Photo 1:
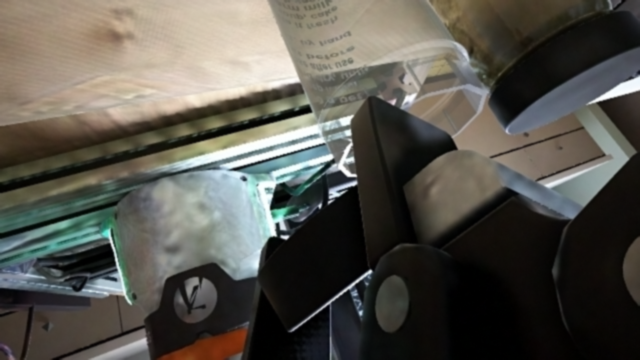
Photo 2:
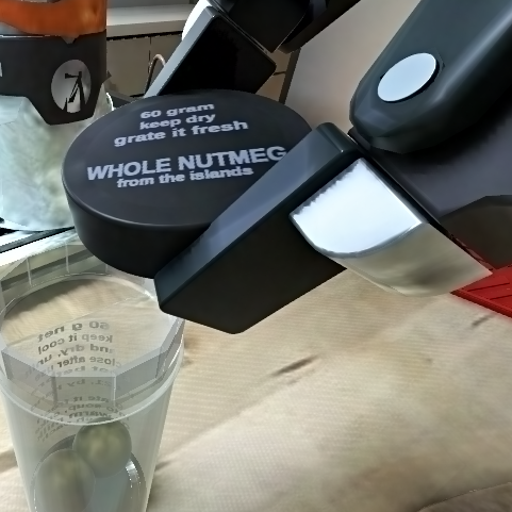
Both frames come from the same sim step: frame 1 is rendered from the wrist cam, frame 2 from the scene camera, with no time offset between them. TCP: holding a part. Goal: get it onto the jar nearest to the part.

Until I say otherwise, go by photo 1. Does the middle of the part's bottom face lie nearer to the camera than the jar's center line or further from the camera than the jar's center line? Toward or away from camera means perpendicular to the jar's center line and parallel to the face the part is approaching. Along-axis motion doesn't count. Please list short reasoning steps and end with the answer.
Photo 1: leading end at (344, 221), jar at (410, 138)
Photo 2: leading end at (180, 197), jar at (85, 295)
Let g be the gap along the axis, d the offset away from photo 1's camera, and s the offset to the right in photo 1
s ≈ -25.3 mm
In photo 1 it looks 10.7 mm out along the axis: 0.94 g + 0.33 d + 0.05 s = 10.7
In photo 2 it looks 22.4 mm across the axis (right is positive): -0.82 d - 0.57 s = 22.4
Solving: g = 16.1 mm, d = -9.7 mm
Final answer: nearer
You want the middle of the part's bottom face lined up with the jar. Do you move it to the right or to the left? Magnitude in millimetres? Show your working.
Leading end at (344, 221), jar at (410, 138)
Gap along the axis ≈ 16.1 mm
Pushed straight on, it lands at (322, 167)
Its miss has a component of 91.7 px to the left
Scale that way ≈ 3.63 px/mm
Offset = 91.7 / 3.63 = 25.3 mm
Final answer: right, 25.3 mm
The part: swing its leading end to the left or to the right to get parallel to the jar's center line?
right
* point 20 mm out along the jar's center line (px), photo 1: (443, 201)
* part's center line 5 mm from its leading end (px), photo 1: (356, 237)
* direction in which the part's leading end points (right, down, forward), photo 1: [-0.57, -0.75, 0.32]
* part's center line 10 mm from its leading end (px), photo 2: (179, 159)
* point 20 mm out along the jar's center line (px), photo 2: (83, 217)
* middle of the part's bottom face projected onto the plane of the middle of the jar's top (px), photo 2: (171, 254)
